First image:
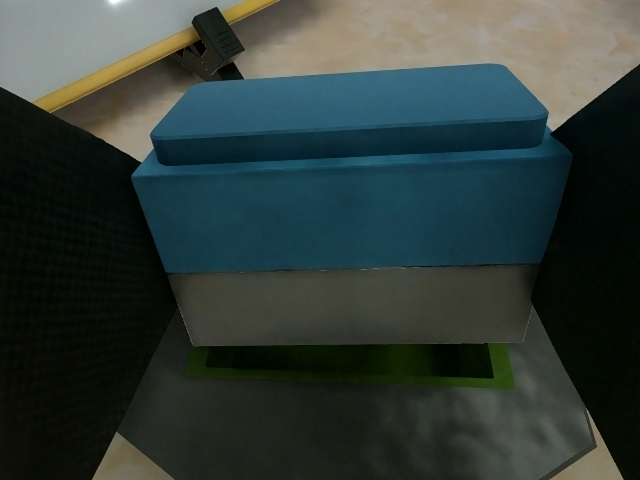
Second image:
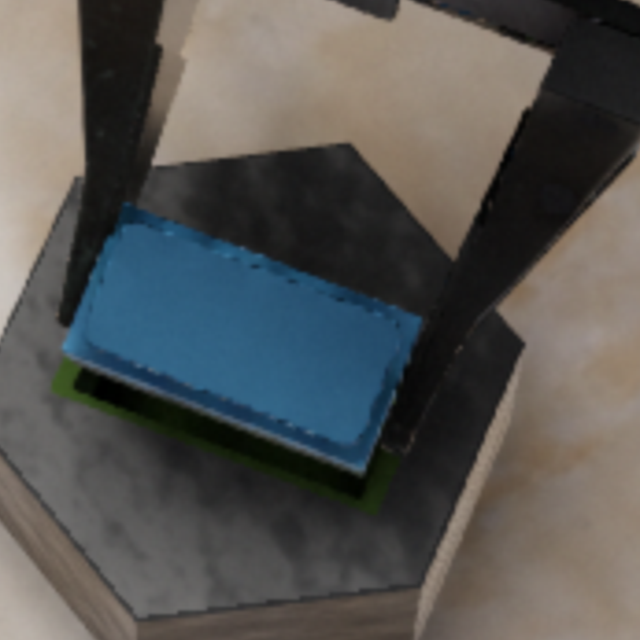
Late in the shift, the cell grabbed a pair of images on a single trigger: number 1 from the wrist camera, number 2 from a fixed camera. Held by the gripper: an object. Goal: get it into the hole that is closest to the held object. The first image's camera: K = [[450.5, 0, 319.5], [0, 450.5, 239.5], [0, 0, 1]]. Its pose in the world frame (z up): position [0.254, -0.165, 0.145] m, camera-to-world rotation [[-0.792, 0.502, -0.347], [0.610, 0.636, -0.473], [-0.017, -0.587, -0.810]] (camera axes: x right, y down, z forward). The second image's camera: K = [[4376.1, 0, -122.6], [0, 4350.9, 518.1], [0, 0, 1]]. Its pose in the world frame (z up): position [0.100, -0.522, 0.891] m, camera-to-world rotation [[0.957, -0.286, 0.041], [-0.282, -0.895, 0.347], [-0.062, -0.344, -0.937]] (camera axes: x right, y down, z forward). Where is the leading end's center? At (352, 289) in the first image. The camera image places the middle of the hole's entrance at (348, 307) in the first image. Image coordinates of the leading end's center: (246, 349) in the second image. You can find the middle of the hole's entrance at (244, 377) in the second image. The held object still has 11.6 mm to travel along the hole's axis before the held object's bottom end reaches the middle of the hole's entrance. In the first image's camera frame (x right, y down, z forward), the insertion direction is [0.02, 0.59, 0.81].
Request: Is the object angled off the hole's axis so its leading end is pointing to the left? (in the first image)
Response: No
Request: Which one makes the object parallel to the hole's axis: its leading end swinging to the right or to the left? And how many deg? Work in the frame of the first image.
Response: Left, 6 deg
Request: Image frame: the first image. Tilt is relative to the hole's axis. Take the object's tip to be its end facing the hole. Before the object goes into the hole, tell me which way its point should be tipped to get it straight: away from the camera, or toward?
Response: Away
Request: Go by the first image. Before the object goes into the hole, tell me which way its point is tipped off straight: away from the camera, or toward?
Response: Toward
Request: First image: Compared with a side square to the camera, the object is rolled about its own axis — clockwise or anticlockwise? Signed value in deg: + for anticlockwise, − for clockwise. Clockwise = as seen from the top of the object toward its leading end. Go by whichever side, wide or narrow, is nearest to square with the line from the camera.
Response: -2
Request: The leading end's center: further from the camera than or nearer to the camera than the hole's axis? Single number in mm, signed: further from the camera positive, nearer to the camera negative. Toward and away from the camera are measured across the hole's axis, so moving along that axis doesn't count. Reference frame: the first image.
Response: -1
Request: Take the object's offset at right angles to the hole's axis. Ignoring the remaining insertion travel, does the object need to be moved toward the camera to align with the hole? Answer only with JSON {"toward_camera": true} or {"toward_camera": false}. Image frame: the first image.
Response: {"toward_camera": false}
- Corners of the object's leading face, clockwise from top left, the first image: (227, 249), (483, 241), (523, 343), (192, 347)
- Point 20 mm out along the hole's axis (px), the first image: (351, 262)
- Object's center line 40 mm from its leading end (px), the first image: (343, 113)
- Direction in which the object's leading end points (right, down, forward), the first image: [0.08, 0.80, 0.59]
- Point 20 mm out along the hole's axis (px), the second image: (246, 340)
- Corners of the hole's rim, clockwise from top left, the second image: (131, 257), (419, 364), (360, 499), (71, 389)
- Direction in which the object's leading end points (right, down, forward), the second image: [0.11, 0.04, 0.99]
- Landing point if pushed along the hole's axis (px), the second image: (245, 370)
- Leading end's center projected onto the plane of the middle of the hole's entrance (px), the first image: (350, 313)
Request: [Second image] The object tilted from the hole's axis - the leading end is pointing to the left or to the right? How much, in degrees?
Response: Right, 2 deg
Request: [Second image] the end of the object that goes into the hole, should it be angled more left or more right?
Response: left
